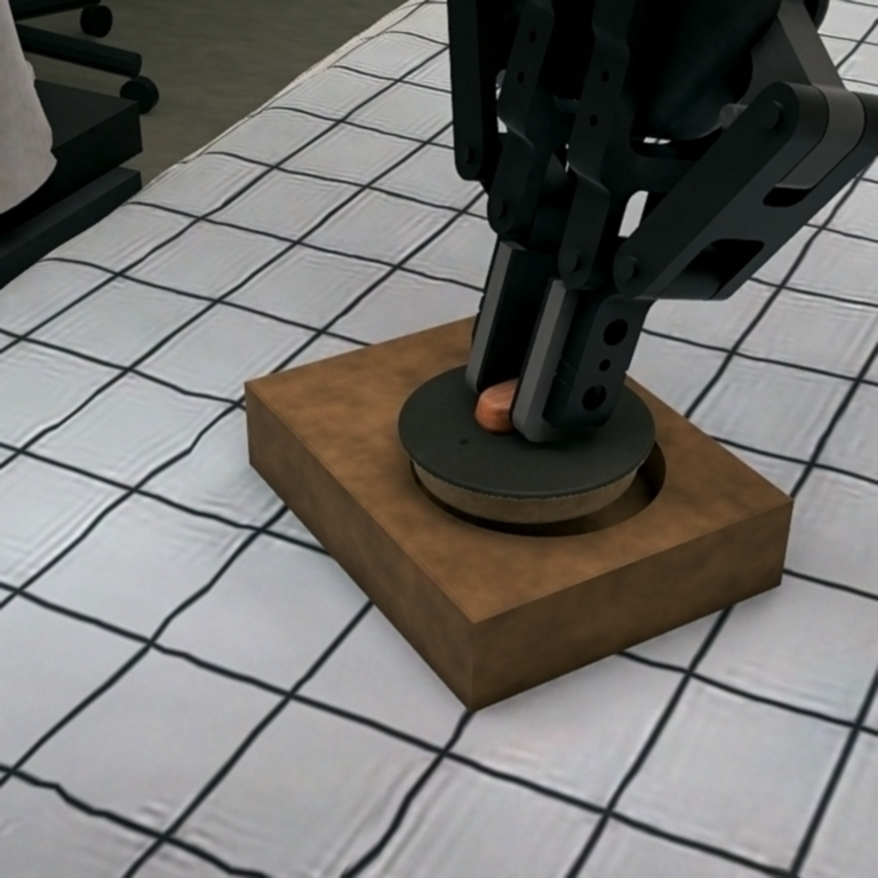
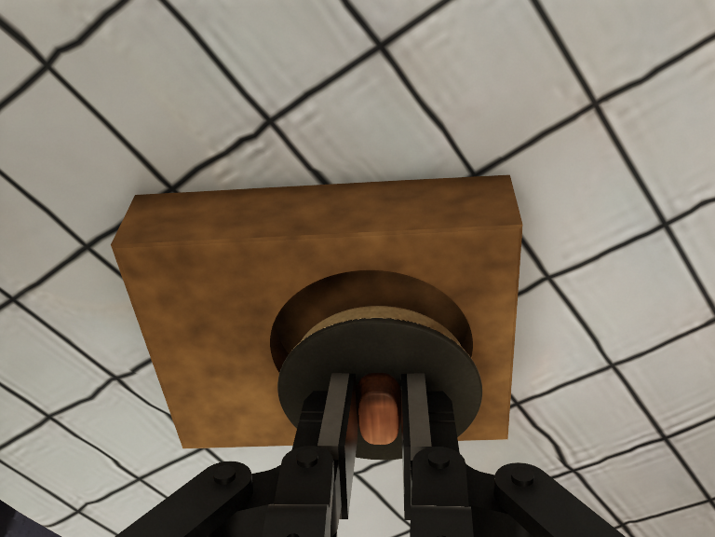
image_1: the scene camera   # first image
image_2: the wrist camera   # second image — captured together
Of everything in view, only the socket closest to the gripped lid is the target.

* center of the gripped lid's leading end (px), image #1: (525, 460)
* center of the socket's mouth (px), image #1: (537, 460)
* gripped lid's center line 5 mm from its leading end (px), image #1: (525, 443)
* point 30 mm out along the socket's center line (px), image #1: (543, 352)
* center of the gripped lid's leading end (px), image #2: (380, 369)
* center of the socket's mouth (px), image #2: (371, 349)
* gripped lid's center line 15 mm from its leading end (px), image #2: (378, 407)
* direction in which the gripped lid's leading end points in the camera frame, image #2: [0.05, -0.62, 0.78]
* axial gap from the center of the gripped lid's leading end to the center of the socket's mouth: 3.1 mm
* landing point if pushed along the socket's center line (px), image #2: (380, 361)
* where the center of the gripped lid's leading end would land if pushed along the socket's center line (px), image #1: (524, 471)
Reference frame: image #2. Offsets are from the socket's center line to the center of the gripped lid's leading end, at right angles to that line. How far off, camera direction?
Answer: 5.2 mm too far from the camera.
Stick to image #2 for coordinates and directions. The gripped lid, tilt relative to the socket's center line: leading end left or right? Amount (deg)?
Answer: right, 1°
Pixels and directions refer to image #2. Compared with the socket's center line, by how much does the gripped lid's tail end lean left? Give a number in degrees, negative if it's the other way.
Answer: 1
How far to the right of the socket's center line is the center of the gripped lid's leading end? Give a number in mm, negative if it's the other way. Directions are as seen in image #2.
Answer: 2.9
